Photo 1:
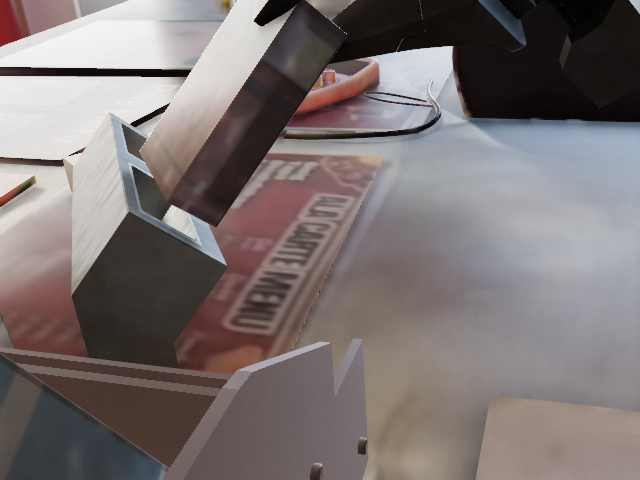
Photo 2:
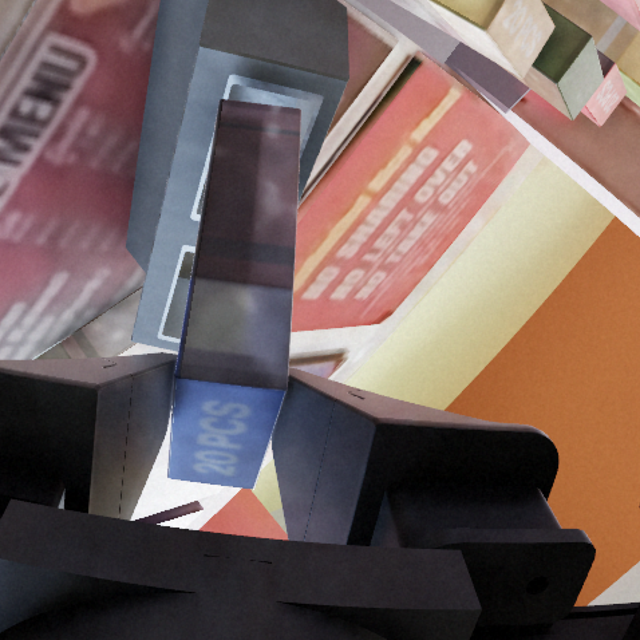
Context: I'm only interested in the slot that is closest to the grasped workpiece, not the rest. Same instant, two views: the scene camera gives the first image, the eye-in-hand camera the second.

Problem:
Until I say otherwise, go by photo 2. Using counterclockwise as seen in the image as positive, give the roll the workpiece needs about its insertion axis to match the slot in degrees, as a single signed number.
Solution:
-7

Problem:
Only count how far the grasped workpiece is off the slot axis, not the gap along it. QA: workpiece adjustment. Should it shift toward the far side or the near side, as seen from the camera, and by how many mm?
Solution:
Far side, 3 mm

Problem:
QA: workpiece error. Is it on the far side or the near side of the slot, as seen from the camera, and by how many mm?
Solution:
Near side, 3 mm
